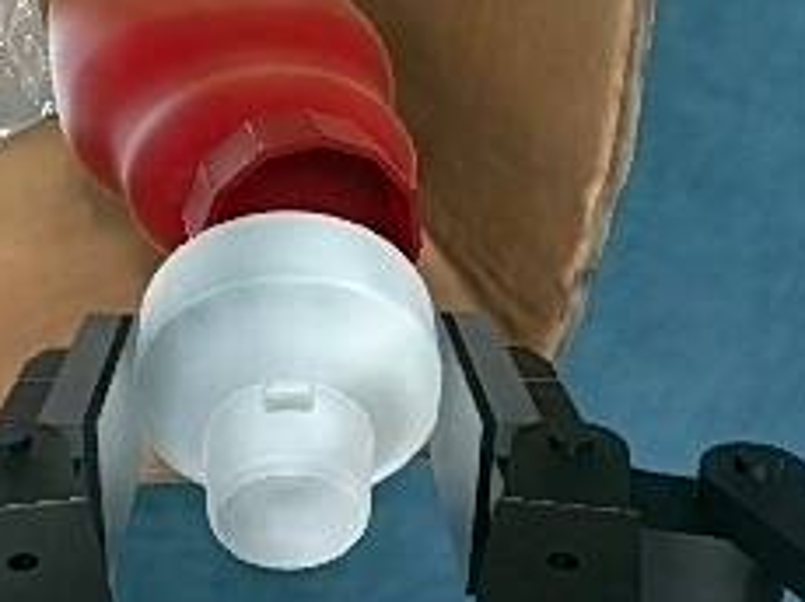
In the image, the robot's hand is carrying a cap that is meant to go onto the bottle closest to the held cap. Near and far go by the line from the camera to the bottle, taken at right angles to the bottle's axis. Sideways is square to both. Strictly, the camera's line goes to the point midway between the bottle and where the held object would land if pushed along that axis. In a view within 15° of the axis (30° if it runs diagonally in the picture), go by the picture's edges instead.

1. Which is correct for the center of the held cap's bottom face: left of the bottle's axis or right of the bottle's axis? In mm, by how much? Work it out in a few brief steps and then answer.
Leading end at (286, 330), bottle at (312, 247)
Gap along the axis ≈ 15.3 mm
Pushed straight on, it lands at (265, 281)
Its miss has a component of 56.6 px left
Scale that way ≈ 6.57 px/mm
Offset = 56.6 / 6.57 = 8.6 mm
Answer: 8.6 mm left
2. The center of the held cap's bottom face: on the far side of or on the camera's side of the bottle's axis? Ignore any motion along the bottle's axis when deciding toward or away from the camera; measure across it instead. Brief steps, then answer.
Leading end at (286, 330), bottle at (312, 247)
Gap along the axis ≈ 15.3 mm
Pushed straight on, it lands at (265, 281)
Its miss has a component of 9.9 px away from the camera
Scale that way ≈ 5.73 px/mm
Offset = 9.9 / 5.73 = 1.7 mm
Answer: Far side
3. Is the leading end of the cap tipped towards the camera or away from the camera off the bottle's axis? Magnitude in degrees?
5° towards
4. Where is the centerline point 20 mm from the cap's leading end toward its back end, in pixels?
(288, 431)
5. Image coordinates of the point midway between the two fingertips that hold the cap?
(287, 395)
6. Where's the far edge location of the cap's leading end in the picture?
(338, 425)
